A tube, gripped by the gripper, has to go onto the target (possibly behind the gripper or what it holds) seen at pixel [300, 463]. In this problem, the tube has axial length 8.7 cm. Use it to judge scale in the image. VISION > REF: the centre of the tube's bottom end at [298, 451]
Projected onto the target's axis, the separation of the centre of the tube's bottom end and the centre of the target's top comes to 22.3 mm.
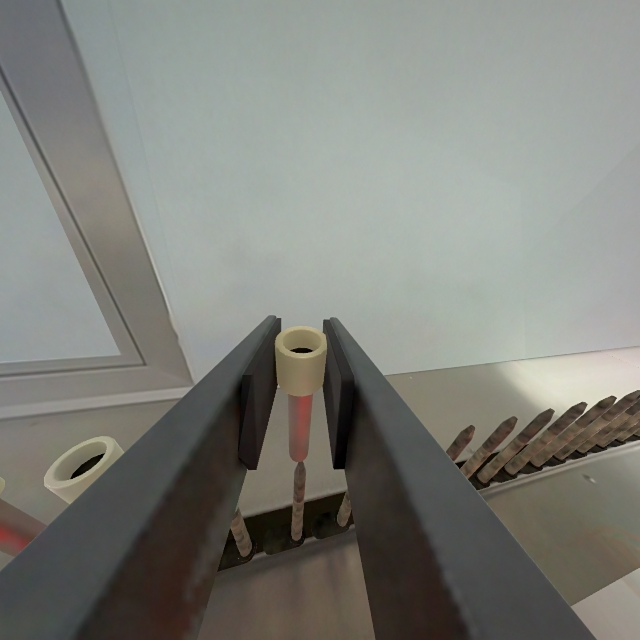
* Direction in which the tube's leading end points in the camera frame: [-0.07, 0.86, 0.50]
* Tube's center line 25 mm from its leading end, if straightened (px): [299, 427]
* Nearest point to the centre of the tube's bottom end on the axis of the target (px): [301, 445]
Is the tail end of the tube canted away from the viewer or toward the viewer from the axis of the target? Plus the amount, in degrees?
1.5 degrees toward
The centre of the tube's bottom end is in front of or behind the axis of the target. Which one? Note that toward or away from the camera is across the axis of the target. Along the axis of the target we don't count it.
In front
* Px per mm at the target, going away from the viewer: 1.6
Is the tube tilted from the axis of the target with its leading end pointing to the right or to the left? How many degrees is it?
0.4 degrees right
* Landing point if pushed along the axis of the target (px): [297, 468]
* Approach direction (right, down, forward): [-0.08, 0.88, 0.48]
